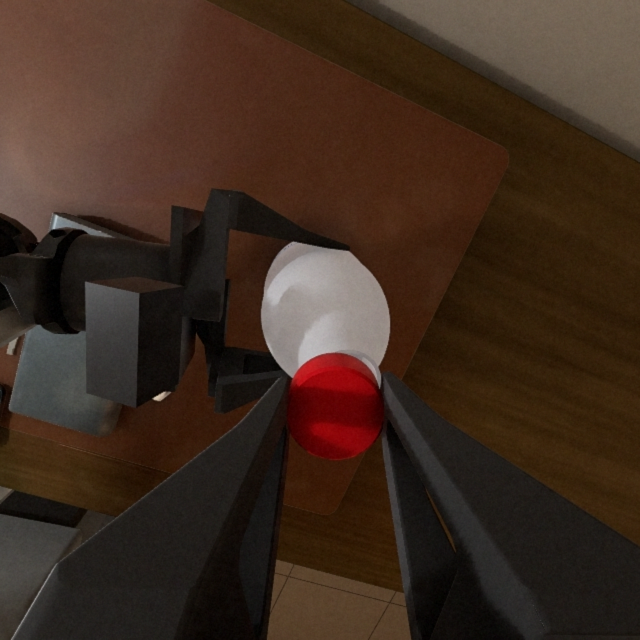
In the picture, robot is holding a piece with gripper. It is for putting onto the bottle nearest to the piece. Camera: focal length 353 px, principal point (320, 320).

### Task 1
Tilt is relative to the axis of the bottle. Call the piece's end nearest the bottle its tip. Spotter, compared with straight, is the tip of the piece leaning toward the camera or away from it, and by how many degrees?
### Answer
Away from the camera, 5°

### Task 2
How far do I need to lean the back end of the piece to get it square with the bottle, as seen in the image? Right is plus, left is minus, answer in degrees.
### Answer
3°

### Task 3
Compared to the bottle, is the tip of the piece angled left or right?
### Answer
Right.

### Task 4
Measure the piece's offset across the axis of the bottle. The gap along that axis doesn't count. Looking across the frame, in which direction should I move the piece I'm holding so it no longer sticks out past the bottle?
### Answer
To the right.

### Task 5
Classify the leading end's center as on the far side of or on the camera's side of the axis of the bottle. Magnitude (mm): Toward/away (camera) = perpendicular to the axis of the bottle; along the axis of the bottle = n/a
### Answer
Far side, 2.4 mm

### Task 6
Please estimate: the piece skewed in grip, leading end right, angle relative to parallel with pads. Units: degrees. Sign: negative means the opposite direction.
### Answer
0
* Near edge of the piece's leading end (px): (322, 353)
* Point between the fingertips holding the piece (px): (334, 390)
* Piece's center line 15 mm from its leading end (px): (335, 415)
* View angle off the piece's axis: 23°
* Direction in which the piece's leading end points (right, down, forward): [0.01, -0.18, 0.98]
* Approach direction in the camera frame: [-0.07, -0.25, 0.97]
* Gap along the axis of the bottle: 2.2 mm
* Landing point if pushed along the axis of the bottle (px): (333, 392)
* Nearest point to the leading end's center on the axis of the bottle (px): (347, 385)
